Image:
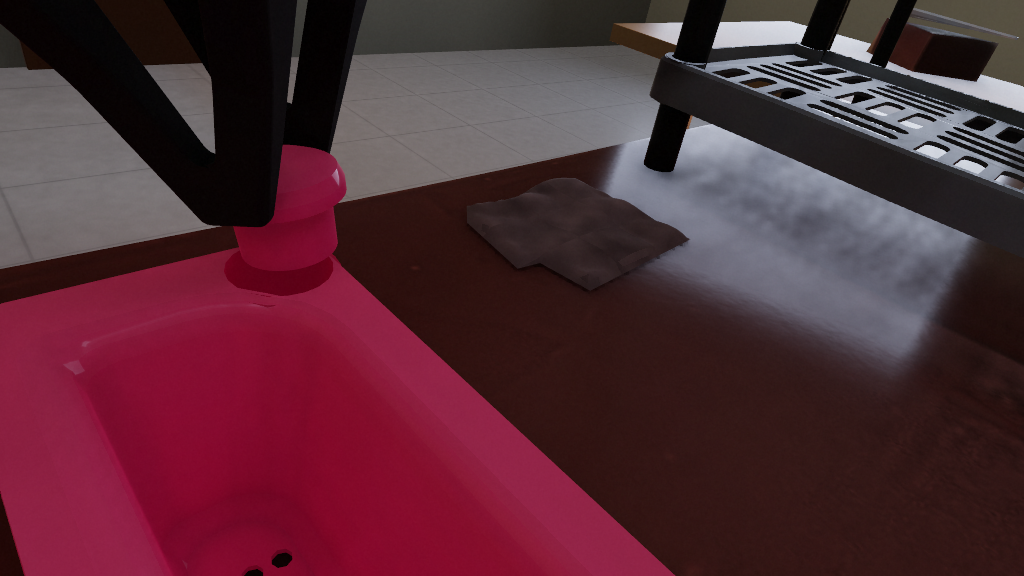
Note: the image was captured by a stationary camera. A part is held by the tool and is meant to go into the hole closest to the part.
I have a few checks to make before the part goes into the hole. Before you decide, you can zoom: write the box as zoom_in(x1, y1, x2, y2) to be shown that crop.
zoom_in(130, 80, 380, 330)
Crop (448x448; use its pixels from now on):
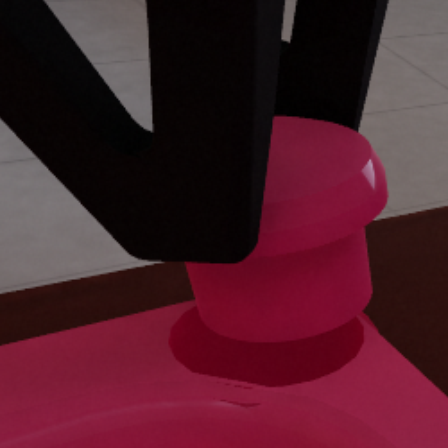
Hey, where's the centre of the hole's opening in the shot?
[269, 334]
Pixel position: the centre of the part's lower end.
[287, 298]
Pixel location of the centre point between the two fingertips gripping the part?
[253, 204]
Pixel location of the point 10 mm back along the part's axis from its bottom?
[273, 230]
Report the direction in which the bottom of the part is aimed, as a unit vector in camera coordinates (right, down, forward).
[-0.03, 0.83, 0.56]
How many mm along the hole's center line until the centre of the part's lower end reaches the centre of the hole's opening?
2.9 mm
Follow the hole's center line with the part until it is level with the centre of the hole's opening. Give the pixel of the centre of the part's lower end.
[288, 316]
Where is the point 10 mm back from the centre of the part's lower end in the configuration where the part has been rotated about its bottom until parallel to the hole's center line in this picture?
[284, 231]
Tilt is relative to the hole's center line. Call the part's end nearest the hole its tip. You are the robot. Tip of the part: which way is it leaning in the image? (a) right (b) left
a
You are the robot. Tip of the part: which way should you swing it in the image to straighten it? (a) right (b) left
b
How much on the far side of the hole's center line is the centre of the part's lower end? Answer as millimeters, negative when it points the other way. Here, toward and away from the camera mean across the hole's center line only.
4.4
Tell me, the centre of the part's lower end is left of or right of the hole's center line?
Right
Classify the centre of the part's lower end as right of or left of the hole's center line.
Right
